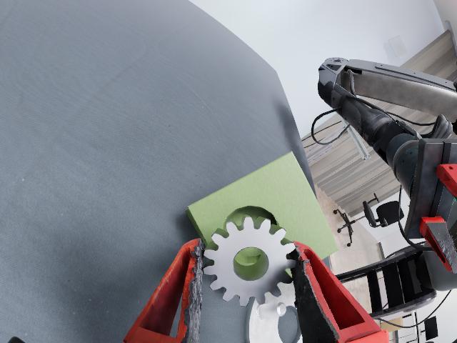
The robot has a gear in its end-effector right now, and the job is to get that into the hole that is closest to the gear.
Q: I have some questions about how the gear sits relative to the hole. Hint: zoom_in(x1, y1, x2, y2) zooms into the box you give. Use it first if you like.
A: zoom_in(170, 130, 330, 290)
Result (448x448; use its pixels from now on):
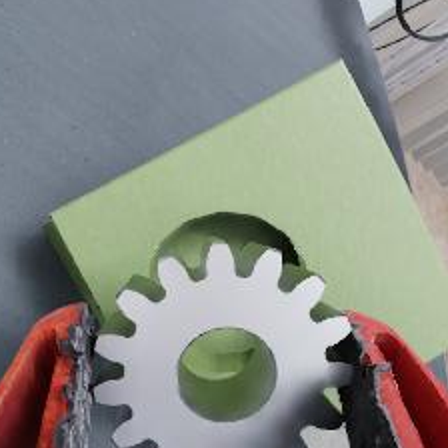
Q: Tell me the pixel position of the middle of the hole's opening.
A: x=226, y=295
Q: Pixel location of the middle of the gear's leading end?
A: x=216, y=342
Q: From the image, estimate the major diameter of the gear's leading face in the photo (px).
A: 213 px
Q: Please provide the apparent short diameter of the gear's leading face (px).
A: 202 px
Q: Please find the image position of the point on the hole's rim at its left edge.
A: x=141, y=294
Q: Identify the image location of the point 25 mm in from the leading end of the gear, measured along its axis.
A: x=226, y=375
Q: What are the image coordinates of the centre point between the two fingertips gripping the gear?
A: x=219, y=342
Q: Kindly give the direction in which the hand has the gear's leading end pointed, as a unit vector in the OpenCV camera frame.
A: [0.02, 0.18, 0.98]
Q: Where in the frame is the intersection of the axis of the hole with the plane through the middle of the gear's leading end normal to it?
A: x=229, y=340
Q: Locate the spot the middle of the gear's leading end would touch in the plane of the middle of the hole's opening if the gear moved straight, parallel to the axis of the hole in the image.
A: x=216, y=297
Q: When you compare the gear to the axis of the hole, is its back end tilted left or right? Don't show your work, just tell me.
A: right
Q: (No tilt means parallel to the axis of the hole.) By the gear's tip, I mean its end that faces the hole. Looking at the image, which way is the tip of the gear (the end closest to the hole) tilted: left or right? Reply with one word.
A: left
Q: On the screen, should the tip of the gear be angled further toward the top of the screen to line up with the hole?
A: Yes
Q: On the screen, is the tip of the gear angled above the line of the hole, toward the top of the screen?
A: No
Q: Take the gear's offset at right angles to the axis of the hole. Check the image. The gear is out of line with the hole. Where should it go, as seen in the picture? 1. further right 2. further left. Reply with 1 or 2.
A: 1
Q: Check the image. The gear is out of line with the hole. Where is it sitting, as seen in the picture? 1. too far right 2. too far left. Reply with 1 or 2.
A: 2
